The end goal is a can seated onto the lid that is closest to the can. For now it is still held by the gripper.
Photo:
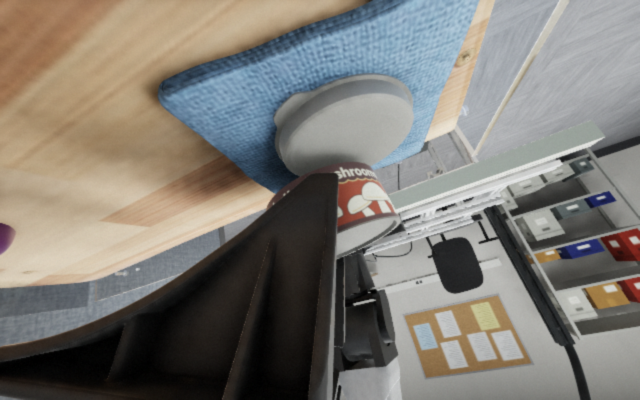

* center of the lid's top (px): [348, 148]
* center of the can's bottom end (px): [321, 198]
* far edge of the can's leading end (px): [330, 214]
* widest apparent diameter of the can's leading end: 115 px
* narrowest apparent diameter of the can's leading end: 47 px
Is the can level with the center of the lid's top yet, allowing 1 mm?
no
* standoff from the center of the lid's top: 10.2 mm
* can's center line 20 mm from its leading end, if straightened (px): [331, 231]
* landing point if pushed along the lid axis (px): [317, 182]
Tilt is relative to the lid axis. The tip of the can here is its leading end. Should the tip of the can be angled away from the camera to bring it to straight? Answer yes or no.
no
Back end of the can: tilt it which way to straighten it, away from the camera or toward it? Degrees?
Away from the camera, 2°
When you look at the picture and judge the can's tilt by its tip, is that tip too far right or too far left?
The tip is too far left.
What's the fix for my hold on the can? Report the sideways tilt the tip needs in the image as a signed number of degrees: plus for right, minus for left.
7°
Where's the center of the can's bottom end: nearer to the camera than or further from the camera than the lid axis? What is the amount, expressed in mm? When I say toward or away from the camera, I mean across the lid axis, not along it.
further, 26.4 mm
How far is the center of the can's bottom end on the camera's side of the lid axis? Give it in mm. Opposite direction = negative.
-26.4
